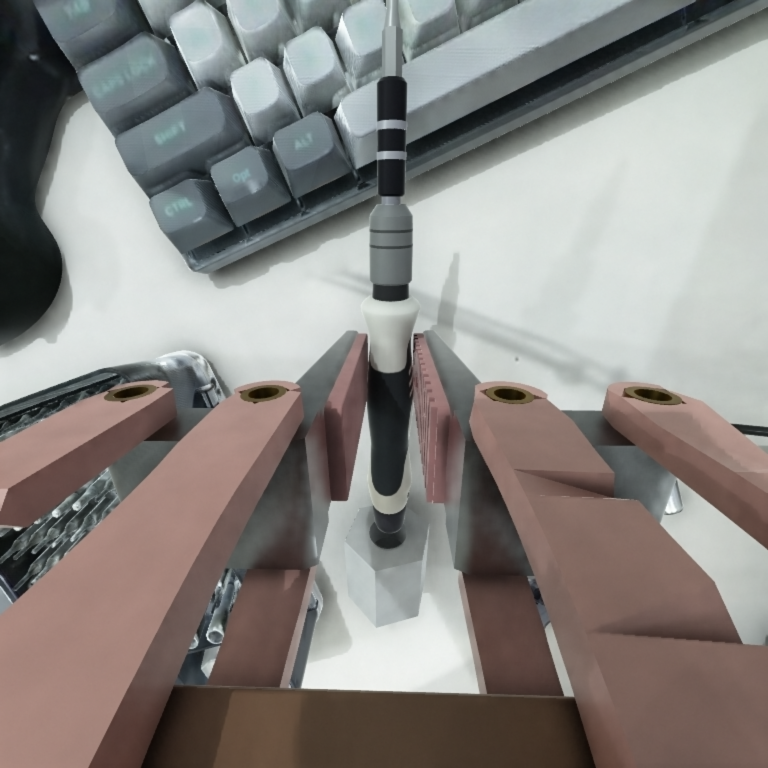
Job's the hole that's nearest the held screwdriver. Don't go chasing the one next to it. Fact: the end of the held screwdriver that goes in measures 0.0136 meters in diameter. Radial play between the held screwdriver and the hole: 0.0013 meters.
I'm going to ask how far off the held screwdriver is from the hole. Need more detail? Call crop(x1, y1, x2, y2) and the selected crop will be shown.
crop(310, 410, 490, 590)
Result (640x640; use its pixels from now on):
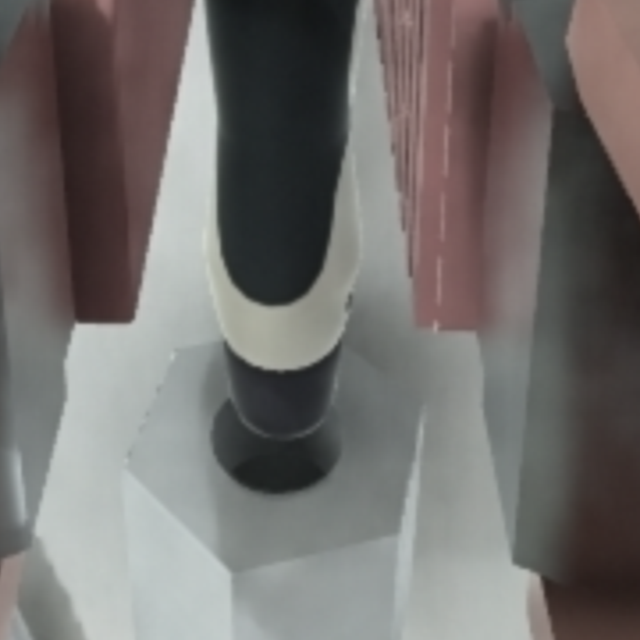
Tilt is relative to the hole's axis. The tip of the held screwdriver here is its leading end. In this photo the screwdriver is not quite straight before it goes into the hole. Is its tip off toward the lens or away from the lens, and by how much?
Away from the lens, 3°
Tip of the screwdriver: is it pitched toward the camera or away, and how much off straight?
Away, 3°
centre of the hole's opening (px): (277, 433)
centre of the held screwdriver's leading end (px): (282, 408)
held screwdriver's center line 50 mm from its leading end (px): (284, 60)
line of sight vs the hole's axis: 40°
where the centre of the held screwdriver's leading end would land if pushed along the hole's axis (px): (281, 437)
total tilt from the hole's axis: 3°
